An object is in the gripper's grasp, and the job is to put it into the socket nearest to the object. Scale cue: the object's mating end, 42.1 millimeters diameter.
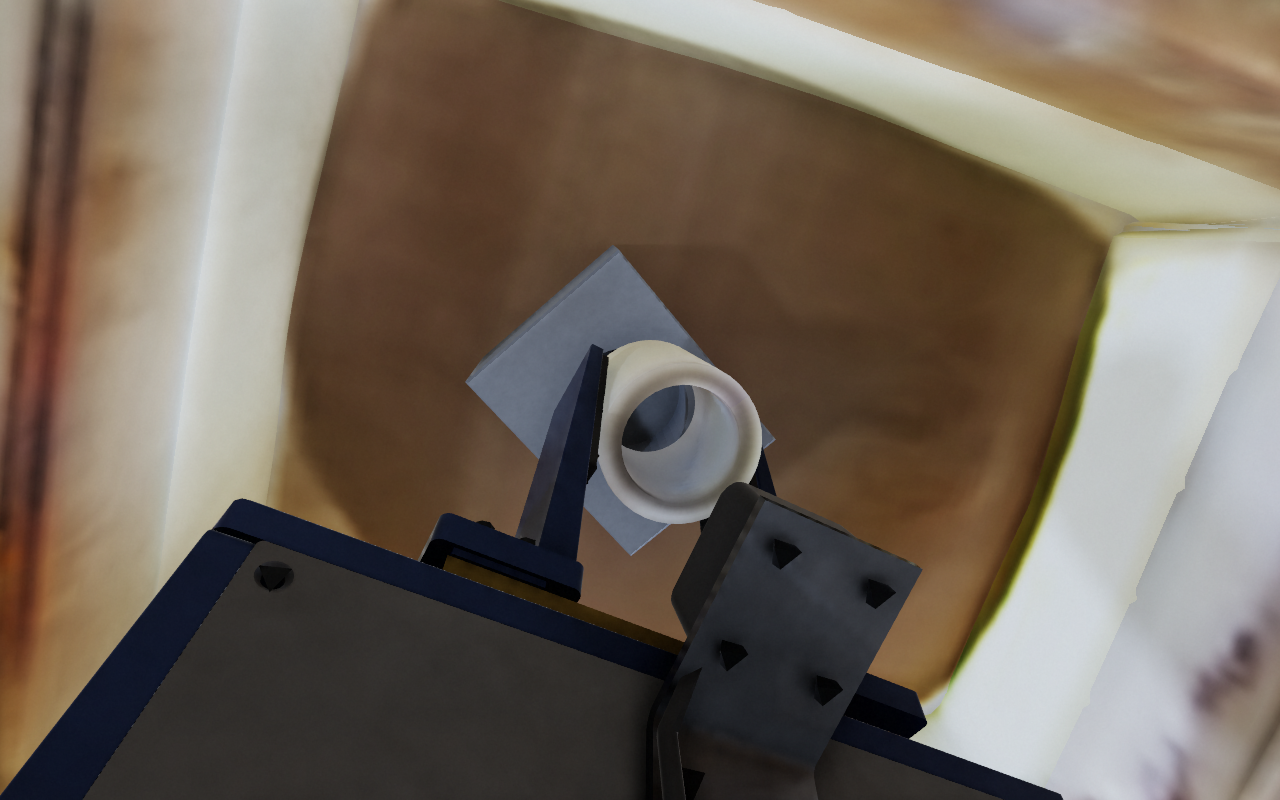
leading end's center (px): [648, 405]
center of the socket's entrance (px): [627, 408]
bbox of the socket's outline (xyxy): [565, 347, 688, 466]
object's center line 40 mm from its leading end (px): [676, 437]
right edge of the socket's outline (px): [688, 407]
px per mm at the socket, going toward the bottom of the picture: 2.7
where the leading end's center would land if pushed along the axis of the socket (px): [642, 389]

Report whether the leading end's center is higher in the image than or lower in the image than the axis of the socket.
higher

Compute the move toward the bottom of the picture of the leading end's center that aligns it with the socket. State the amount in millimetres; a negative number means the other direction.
+7.0

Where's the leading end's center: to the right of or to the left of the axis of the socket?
right

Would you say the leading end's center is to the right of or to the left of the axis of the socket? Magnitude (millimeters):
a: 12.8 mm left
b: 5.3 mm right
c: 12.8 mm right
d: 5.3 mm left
b

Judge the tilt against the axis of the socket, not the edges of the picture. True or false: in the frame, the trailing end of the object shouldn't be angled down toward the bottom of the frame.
False

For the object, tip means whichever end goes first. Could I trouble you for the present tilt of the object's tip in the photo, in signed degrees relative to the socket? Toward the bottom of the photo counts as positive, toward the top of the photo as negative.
+3°

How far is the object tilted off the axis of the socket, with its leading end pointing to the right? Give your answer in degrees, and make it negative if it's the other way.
-5

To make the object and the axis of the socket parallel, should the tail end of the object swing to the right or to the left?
left
